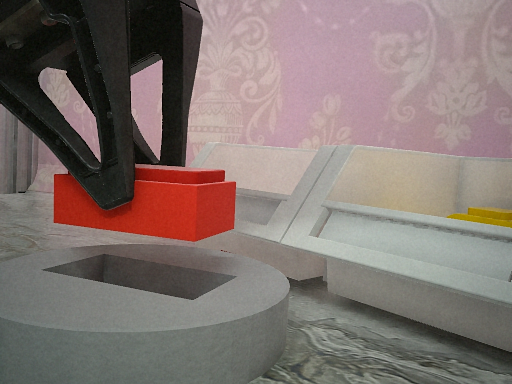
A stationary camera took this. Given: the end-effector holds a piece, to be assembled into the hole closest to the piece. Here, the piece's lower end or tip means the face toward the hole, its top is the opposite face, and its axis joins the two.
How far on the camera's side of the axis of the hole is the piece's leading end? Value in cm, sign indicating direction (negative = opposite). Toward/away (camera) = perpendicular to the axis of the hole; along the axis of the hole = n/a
-0.1
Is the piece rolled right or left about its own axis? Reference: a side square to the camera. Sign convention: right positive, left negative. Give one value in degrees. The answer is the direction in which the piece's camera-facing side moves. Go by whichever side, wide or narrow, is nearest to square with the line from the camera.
-36
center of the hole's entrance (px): (141, 273)
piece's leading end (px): (145, 225)
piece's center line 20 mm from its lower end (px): (146, 176)
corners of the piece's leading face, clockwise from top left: (52, 222), (107, 213), (234, 228), (195, 242)
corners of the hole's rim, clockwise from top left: (40, 269), (104, 253), (238, 276), (192, 300)
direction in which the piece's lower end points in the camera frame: [-0.05, 0.99, 0.09]
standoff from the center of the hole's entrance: 1.9 cm
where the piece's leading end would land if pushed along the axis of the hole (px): (143, 272)
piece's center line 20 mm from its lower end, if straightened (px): (147, 176)
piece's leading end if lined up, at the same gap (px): (143, 226)
